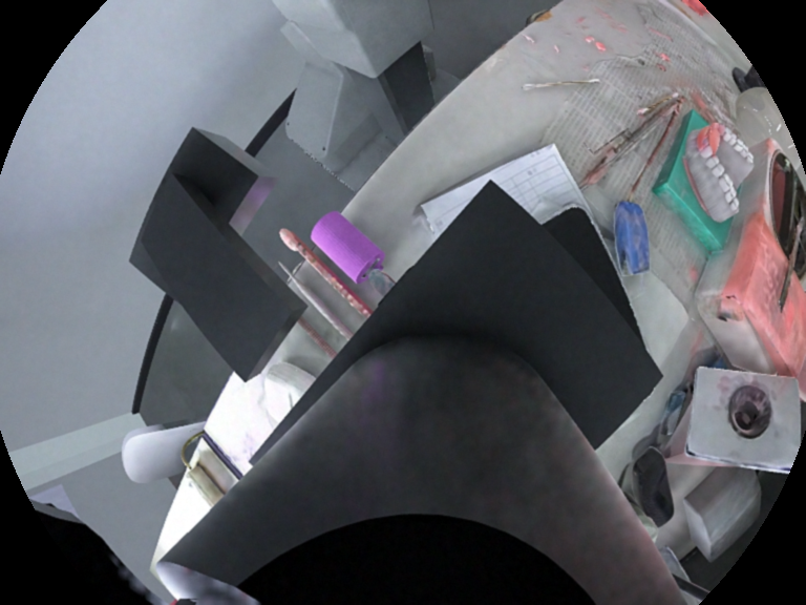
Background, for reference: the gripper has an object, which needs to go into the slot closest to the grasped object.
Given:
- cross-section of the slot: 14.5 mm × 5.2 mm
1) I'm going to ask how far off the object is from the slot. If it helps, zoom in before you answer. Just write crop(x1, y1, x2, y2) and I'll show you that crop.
crop(310, 230, 420, 340)
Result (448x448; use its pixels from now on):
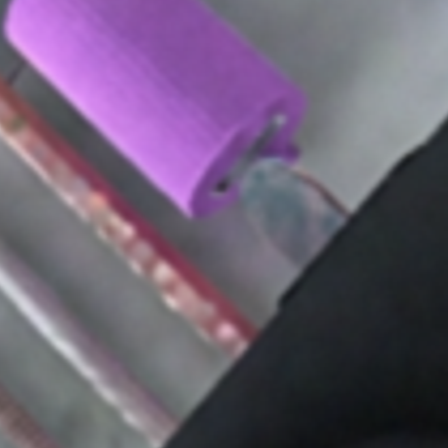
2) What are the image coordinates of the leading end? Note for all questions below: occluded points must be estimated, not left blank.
(245, 168)
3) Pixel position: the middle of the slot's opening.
(248, 156)
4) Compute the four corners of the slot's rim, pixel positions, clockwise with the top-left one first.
(274, 117), (285, 120), (224, 193), (211, 192)
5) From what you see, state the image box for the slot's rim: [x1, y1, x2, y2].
[211, 117, 285, 193]
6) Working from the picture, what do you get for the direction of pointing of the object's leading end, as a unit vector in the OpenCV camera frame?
[-0.72, -0.68, 0.14]
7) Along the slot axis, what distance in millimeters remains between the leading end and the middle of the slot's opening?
2.5 mm
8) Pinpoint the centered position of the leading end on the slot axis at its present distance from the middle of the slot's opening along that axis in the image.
(260, 167)
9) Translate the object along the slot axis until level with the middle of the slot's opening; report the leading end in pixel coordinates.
(233, 157)
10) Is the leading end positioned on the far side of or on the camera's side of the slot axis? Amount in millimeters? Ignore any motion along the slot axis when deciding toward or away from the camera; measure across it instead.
camera's side, 5.1 mm
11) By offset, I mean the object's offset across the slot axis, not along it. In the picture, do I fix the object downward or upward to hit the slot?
Fix it upward in the picture.
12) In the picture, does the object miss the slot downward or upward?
It misses downward in the picture.
